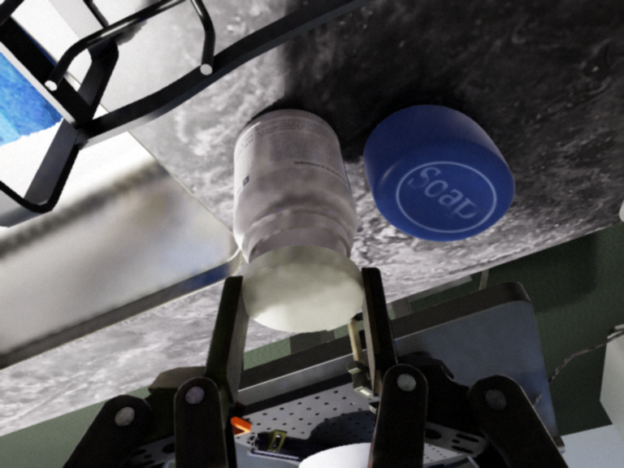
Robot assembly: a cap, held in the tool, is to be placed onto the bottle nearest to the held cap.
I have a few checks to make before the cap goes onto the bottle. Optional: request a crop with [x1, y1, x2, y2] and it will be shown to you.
[200, 130, 410, 340]
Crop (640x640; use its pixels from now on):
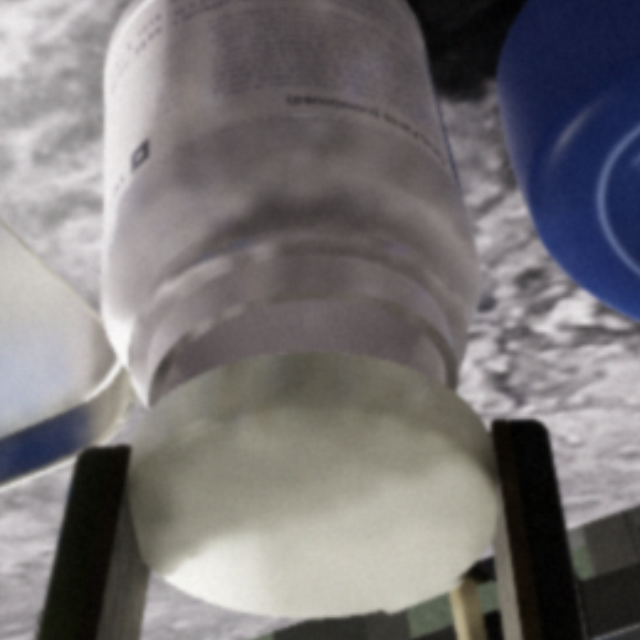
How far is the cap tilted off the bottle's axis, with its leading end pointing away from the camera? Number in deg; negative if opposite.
+1
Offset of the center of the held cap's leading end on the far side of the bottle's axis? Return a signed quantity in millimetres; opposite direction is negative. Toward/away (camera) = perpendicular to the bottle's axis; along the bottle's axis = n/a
+4.5
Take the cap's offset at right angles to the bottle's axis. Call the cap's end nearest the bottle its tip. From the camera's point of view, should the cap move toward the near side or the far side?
Toward the near side.
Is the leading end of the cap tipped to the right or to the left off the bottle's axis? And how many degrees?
Right, 5°
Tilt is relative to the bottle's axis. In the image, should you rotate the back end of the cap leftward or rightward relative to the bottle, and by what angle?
Rightward, 5°
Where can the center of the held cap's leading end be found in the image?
[311, 470]
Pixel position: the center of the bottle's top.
[305, 397]
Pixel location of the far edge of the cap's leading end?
[322, 568]
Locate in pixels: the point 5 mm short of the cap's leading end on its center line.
[312, 506]
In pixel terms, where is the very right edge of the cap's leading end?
[495, 461]
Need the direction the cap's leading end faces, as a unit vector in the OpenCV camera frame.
[-0.02, -0.74, 0.68]
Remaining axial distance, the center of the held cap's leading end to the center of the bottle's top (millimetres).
7.4 mm
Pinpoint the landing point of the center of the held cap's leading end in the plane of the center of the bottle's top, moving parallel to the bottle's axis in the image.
[306, 420]
